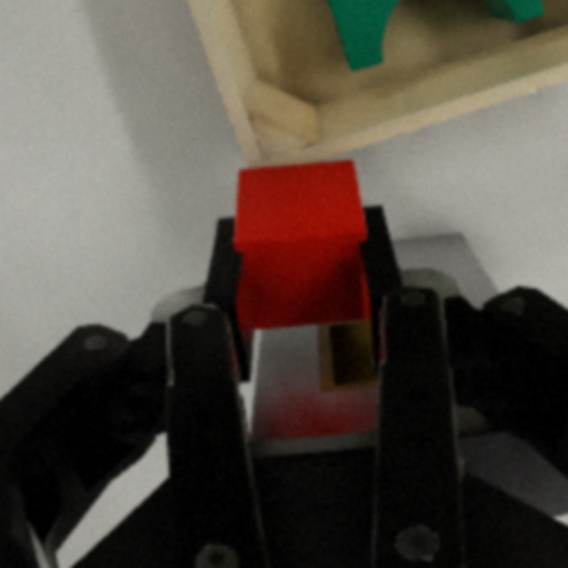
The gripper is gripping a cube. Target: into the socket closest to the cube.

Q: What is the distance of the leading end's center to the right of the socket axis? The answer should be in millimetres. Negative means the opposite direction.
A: -19.4
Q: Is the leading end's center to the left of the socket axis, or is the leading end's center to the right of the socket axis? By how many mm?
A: 19.4 mm left
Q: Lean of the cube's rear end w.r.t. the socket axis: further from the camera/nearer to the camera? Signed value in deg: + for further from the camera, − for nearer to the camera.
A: -19
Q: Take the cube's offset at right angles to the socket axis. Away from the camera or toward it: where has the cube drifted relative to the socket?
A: Away from it
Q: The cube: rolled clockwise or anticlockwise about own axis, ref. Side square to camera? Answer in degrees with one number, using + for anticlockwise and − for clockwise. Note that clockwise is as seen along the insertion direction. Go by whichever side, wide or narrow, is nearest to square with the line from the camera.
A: -1
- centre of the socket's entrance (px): (390, 346)
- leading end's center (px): (307, 285)
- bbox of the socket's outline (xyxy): [327, 313, 462, 385]
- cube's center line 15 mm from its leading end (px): (302, 240)
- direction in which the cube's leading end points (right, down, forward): [0.05, 0.86, 0.51]
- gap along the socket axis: 13.9 mm
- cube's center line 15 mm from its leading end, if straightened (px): (301, 231)
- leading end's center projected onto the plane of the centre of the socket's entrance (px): (312, 333)
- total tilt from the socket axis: 19°
